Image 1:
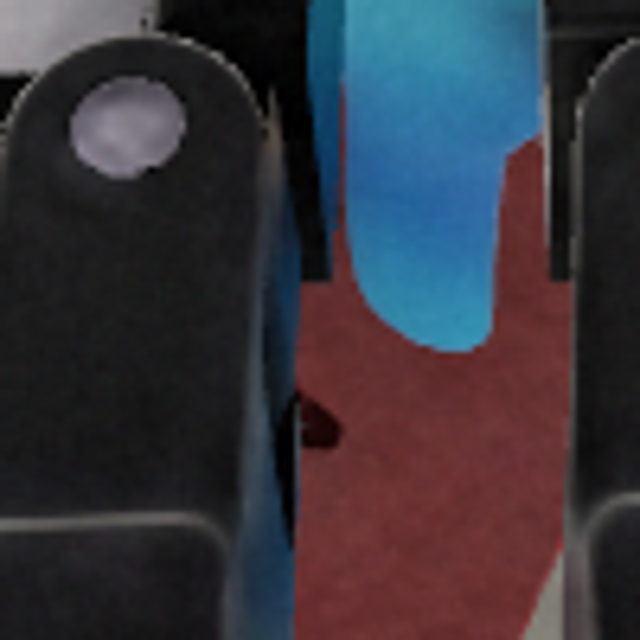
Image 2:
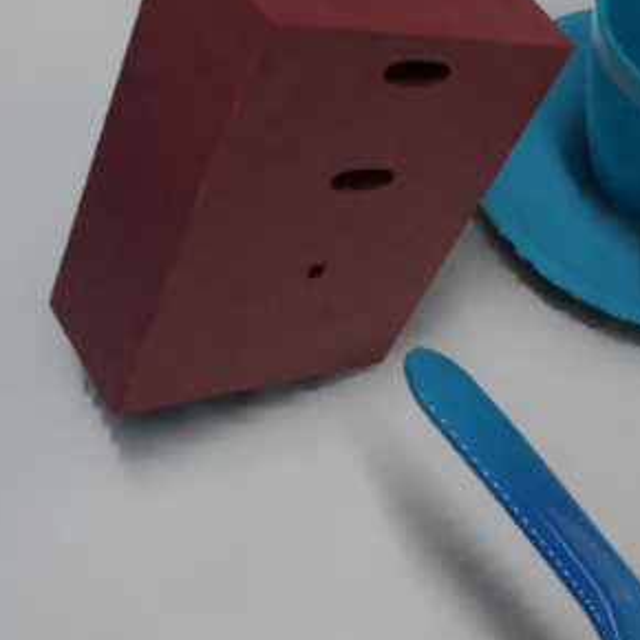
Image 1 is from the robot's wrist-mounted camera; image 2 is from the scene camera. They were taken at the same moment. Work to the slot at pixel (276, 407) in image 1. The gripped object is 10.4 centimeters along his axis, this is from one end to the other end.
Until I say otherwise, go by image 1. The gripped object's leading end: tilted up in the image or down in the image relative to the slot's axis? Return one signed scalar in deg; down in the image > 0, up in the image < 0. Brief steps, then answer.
Leading end at [423, 332]
50 mm back along its center line: [424, 85]
If it were straight, that would be at [534, 229]
The difference has a component of 145.0 px up in the image
At about 15.15 px/mm, that's 145.0 / 15.15 = 9.6 mm
Its back end leans asin(9.6 / 50) = 11° that way, so its leading end points down in the image
Answer: 11

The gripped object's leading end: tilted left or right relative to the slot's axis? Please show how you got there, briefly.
Leading end at [423, 332]
50 mm back along its center line: [424, 85]
If it were straight, that would be at [534, 229]
The difference has a component of 106.0 px left
At about 14.96 px/mm, that's 106.0 / 14.96 = 7.1 mm
Its back end leans asin(7.1 / 50) = 8° that way, so its leading end points right
Answer: right

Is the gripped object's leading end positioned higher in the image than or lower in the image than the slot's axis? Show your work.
Leading end at [423, 332], slot at [276, 407]
Gap along the axis ≈ 29.7 mm
Pushed straight in, it lands at [376, 376]
Its miss has a component of 33.1 px up in the image
Scale that way ≈ 11.37 px/mm
Offset = 33.1 / 11.37 = 2.9 mm
Answer: higher
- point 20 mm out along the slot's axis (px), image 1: [300, 381]
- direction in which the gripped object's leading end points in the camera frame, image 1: [-0.01, 0.54, 0.84]
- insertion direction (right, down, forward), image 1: [-0.16, 0.37, 0.92]
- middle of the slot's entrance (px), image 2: [362, 179]
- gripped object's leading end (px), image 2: [412, 351]
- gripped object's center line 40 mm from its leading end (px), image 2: [588, 564]
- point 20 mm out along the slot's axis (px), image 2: [430, 269]
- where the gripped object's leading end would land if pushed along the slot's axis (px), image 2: [312, 213]
